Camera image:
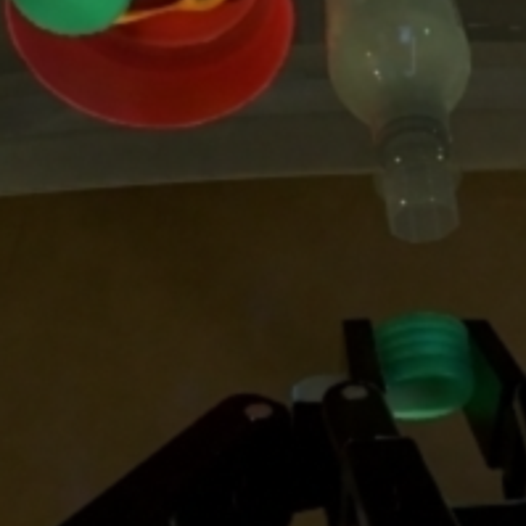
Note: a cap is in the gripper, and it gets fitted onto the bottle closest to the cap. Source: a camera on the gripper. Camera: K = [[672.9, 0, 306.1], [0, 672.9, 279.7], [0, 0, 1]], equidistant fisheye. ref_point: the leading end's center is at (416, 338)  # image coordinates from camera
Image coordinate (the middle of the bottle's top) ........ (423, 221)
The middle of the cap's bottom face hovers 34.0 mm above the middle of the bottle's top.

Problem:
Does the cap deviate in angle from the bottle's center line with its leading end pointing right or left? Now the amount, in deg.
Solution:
1° left
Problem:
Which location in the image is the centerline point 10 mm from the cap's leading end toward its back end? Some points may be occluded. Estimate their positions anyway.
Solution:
(420, 374)
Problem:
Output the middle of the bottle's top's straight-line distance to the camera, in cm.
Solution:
18.5 cm
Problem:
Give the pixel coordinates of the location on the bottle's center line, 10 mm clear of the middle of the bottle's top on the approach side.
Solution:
(427, 251)
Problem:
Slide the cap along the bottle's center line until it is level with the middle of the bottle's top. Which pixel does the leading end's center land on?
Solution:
(405, 228)
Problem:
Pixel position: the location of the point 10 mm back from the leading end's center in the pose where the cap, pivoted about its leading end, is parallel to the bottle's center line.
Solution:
(420, 374)
